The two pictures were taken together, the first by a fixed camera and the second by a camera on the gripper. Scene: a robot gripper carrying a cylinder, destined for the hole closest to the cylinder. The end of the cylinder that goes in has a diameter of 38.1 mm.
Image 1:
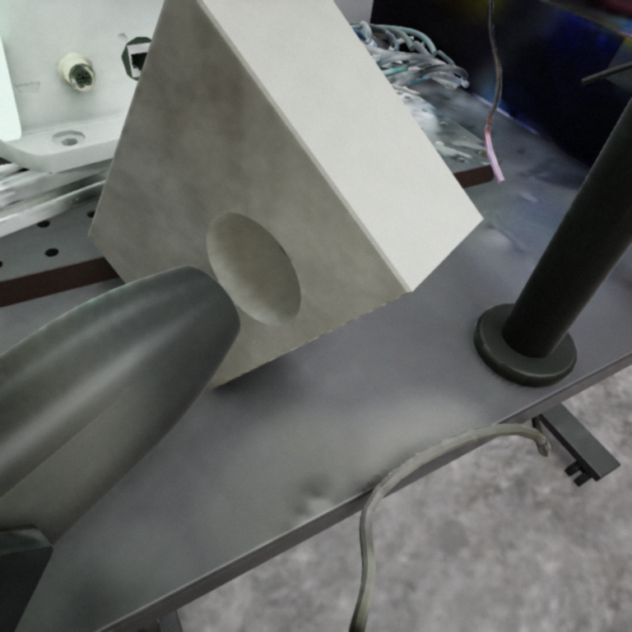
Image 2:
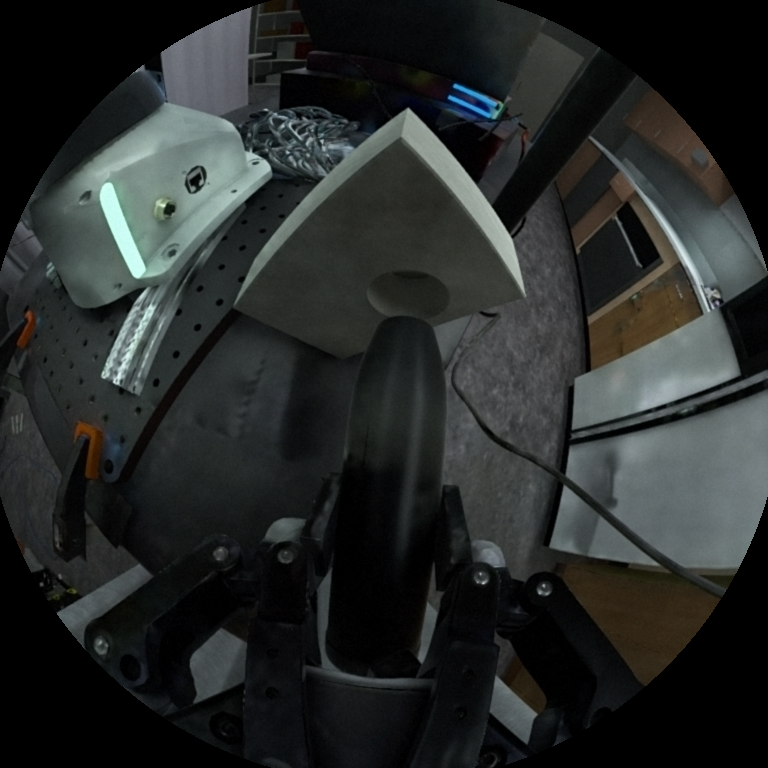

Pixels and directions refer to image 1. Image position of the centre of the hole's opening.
[251, 272]

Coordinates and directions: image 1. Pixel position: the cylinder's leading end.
[210, 300]

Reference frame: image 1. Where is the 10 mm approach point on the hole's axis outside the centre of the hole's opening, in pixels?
[227, 288]

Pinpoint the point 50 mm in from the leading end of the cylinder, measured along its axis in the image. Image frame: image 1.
[53, 426]

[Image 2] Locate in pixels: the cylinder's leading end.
[405, 327]

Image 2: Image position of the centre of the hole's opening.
[408, 297]

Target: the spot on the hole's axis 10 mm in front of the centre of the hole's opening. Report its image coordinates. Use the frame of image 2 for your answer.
[406, 315]

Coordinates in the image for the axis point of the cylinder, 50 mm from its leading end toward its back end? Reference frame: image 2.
[395, 443]

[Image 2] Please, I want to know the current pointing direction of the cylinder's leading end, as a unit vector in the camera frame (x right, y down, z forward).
[0.10, -0.96, 0.26]

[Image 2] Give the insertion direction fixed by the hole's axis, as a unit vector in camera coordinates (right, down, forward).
[0.11, -0.94, 0.34]

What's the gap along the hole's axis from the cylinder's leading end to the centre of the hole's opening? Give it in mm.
17 mm

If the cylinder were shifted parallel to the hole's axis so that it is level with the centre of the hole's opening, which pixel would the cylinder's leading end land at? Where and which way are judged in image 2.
[407, 298]

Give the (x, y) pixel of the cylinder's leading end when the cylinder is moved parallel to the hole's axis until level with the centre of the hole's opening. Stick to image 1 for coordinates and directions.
[250, 272]

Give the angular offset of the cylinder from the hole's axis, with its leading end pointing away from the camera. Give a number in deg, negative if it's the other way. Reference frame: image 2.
-4.3

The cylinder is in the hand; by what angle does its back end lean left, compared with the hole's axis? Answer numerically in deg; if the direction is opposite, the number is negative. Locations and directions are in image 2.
-0.8

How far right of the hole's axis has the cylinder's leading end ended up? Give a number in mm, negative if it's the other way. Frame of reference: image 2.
0

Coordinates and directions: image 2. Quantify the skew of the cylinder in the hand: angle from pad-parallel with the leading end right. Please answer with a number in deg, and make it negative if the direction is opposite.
-1.2

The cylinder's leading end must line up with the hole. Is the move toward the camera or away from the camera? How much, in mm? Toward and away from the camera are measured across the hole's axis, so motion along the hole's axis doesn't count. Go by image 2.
0 mm

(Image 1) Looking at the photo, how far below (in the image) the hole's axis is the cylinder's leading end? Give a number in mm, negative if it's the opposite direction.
0
